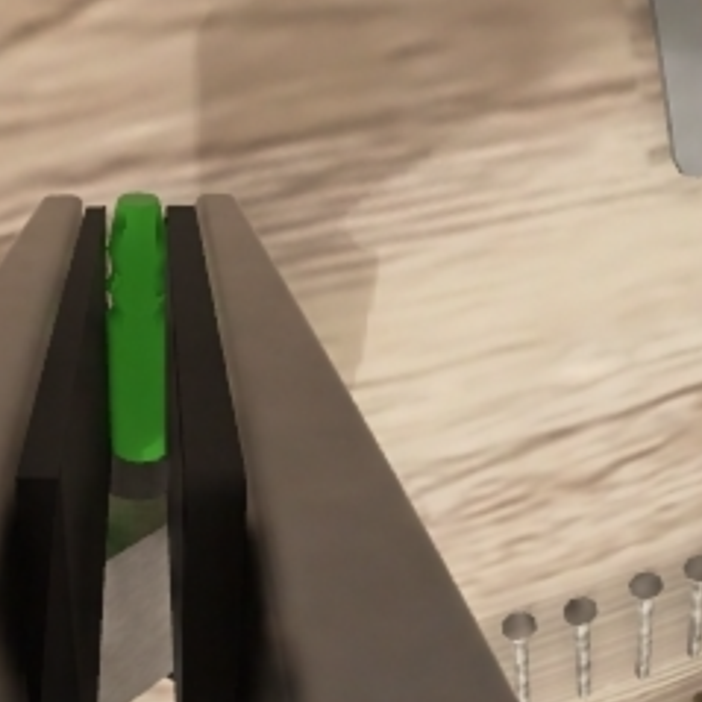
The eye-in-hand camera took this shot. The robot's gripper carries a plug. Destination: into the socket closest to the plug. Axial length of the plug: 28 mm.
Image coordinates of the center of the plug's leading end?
[141, 443]
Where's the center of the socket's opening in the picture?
[136, 474]
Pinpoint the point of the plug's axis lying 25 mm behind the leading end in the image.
[138, 228]
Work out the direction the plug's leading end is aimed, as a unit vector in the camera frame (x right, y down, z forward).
[-0.03, 0.87, 0.50]
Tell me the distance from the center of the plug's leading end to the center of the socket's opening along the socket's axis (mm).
4.2 mm
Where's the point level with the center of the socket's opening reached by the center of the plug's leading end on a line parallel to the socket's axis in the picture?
[139, 474]
